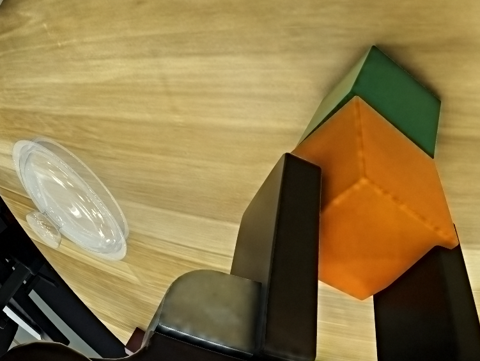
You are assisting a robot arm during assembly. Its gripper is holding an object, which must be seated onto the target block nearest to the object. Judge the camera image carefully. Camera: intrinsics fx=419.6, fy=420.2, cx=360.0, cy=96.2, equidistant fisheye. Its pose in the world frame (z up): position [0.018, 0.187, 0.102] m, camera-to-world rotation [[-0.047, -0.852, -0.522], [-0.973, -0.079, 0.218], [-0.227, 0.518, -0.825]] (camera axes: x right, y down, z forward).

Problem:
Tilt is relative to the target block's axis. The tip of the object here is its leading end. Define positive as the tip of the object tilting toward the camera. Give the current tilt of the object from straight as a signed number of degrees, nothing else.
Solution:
-5
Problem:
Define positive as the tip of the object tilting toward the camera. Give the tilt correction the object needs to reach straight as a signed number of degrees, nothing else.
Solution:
5
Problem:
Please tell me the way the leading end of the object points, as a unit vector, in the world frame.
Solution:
[0.00, 0.28, -0.96]
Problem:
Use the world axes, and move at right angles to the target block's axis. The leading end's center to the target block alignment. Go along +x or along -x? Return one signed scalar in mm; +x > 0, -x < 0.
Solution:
-2.2
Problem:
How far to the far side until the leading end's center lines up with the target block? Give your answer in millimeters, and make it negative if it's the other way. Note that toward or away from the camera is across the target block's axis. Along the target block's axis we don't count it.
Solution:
2.2
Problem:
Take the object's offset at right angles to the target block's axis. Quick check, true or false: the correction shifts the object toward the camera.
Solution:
False
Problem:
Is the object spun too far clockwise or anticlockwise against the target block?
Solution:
clockwise
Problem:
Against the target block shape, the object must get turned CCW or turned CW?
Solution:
CCW
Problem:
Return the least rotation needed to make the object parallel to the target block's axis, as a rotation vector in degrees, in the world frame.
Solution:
[-16, 0, 0]
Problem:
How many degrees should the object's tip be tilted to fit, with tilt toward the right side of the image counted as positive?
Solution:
16°
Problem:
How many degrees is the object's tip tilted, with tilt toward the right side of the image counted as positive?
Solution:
-16°
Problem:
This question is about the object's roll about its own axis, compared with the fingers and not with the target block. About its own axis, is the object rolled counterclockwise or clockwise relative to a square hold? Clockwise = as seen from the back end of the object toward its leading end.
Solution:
clockwise
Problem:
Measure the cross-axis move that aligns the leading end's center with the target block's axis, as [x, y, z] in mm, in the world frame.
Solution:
[-2.2, 0.3, 0.0]
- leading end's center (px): [356, 162]
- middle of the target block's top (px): [360, 155]
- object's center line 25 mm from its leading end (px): [362, 249]
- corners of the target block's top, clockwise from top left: [350, 91], [435, 159], [368, 208], [291, 151]
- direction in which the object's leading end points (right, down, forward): [-0.06, -0.52, 0.85]
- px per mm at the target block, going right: 4.1
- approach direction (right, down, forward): [0.23, -0.52, 0.82]
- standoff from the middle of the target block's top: 5.3 mm
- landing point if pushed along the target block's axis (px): [361, 148]
